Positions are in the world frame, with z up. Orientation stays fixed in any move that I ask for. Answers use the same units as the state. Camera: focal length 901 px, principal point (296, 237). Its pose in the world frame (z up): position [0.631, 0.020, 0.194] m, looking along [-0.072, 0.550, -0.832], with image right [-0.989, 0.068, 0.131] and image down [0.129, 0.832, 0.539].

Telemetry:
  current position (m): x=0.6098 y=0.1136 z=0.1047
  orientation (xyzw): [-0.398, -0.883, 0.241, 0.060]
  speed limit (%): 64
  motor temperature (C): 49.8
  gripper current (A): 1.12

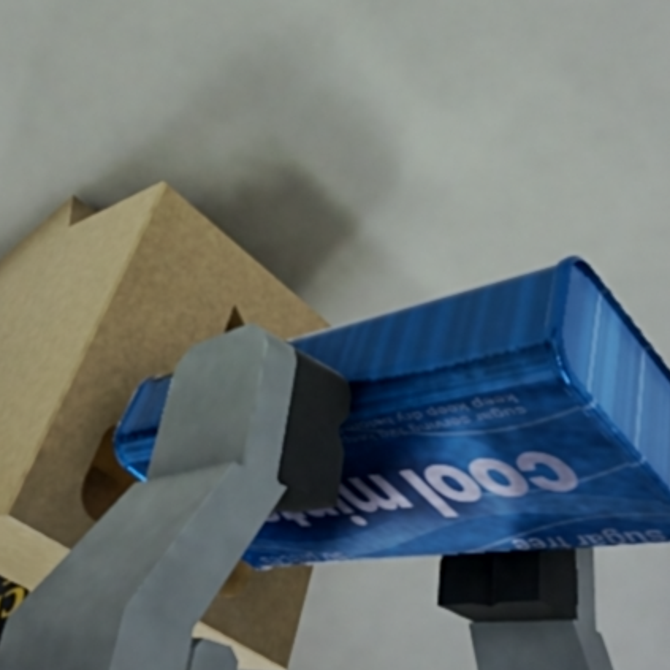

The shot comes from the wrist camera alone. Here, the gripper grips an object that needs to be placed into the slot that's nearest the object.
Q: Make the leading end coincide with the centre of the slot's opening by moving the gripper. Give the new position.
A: x=0.6165 y=0.1261 z=0.1007
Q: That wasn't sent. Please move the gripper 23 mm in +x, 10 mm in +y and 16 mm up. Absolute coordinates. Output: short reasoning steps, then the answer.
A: Now at x=0.6098 y=0.1136 z=0.1047
Move by x=0.0230 y=0.0100 z=0.0160
x: 0.6098 + 0.0230 = 0.6328
y: 0.1136 + 0.0100 = 0.1236
z: 0.1047 + 0.0160 = 0.1207
So: x=0.6328 y=0.1236 z=0.1207
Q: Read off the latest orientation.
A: [-0.398, -0.883, 0.241, 0.060]
